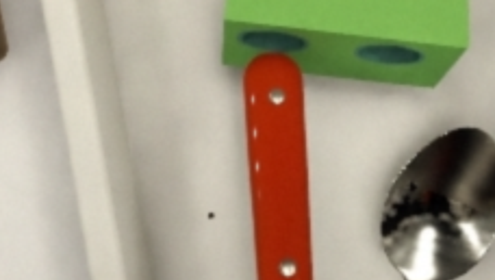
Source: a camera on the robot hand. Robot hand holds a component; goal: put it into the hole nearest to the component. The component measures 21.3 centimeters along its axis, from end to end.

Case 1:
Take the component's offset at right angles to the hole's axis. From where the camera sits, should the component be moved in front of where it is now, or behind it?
in front
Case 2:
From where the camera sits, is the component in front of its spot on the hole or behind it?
behind
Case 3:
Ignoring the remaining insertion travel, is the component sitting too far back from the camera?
Yes.
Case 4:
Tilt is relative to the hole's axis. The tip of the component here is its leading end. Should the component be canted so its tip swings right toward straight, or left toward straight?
Right
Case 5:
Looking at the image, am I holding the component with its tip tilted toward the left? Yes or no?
Yes
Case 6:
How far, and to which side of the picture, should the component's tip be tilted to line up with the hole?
8° to the right
